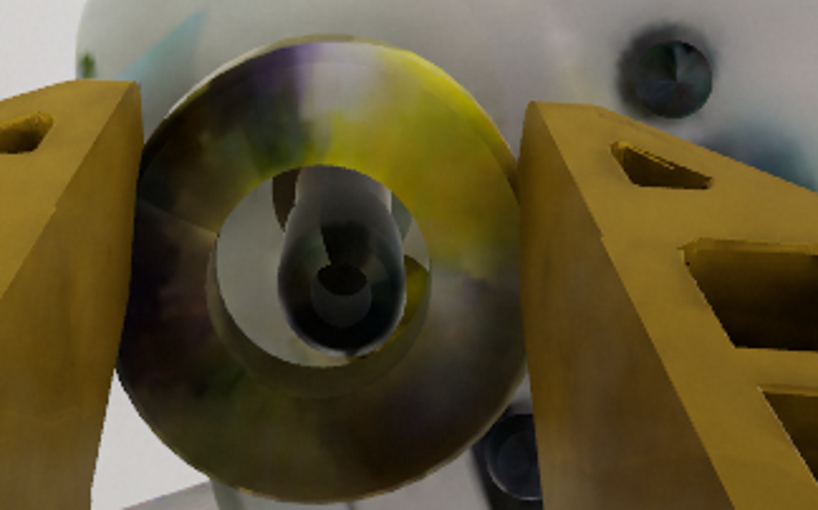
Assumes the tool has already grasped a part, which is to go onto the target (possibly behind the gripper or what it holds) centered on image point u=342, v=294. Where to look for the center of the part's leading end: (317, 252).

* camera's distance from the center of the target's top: 10.8 cm
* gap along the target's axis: 2.3 mm
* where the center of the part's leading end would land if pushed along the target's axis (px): (318, 241)
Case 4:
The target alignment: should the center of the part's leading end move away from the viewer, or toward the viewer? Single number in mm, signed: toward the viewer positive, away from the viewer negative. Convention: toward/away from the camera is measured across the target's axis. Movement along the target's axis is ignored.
-4.3
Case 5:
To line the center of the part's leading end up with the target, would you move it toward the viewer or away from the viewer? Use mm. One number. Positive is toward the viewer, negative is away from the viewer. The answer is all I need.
-4.3
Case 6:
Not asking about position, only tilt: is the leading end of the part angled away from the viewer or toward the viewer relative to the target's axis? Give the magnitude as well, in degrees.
away, 1 degree
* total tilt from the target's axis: 1 degree
